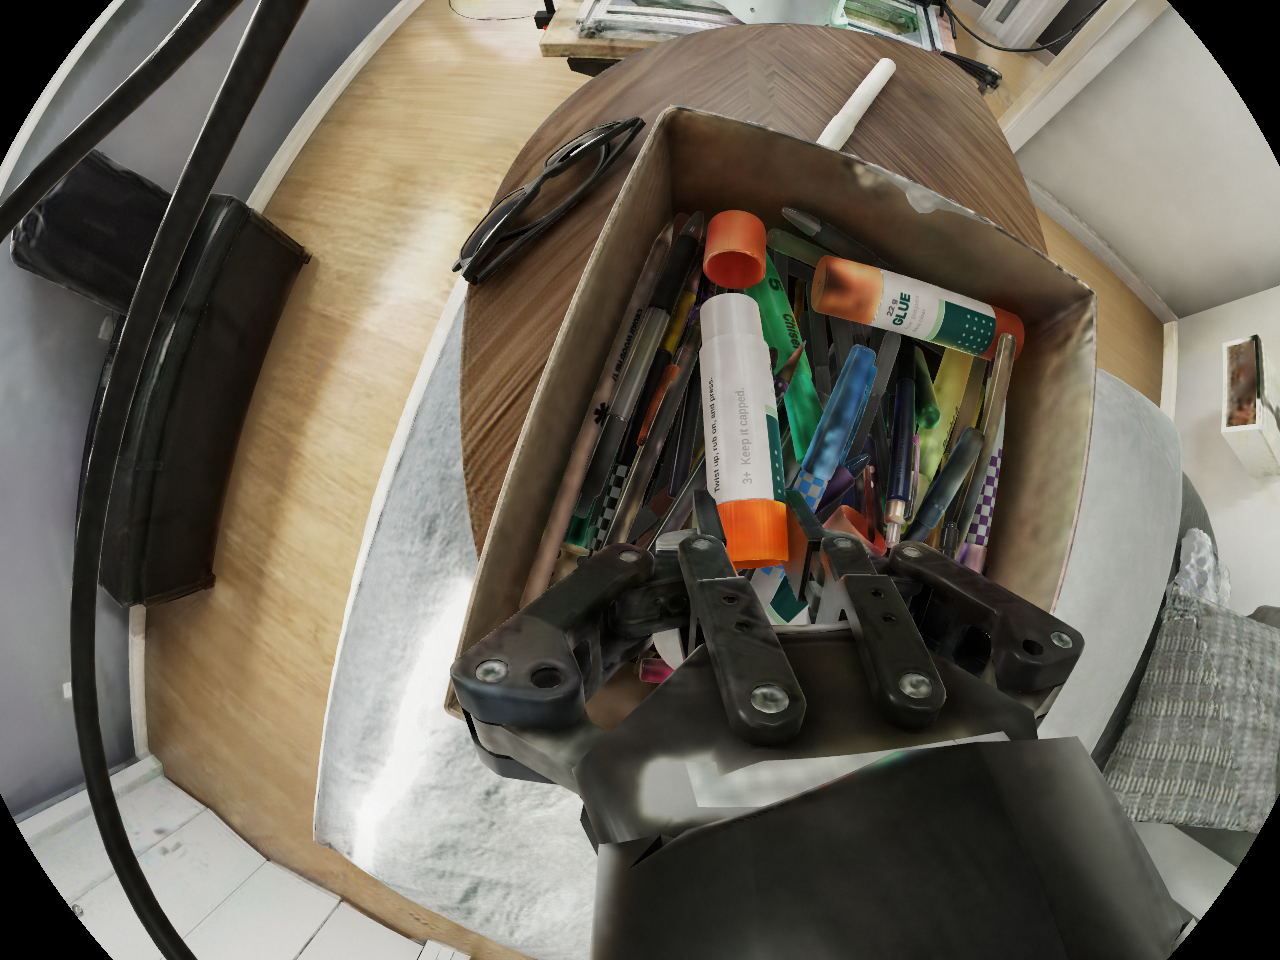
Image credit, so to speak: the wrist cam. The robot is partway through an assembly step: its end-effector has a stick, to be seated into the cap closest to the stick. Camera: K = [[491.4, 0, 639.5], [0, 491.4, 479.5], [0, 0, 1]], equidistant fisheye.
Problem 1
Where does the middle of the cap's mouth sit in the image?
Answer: (734, 270)
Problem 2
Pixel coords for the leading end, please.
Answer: (729, 311)
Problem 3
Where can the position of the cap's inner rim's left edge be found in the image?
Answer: (705, 268)
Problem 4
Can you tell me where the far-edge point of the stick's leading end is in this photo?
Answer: (728, 327)
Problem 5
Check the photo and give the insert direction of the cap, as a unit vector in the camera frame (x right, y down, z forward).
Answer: [0.15, -0.95, 0.26]
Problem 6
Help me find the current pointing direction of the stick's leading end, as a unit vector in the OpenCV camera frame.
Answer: [-0.01, -0.96, 0.29]
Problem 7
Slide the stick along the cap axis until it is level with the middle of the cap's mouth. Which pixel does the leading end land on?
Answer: (732, 270)
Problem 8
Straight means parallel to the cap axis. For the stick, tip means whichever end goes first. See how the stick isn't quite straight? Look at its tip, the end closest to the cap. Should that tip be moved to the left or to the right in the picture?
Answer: Right
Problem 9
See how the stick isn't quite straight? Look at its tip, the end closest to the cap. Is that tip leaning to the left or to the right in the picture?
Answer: Left
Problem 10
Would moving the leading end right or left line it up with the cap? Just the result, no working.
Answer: Right
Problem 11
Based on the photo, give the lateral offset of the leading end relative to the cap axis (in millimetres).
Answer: 1 mm
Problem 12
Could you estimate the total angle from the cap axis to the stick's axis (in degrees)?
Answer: 9.0°
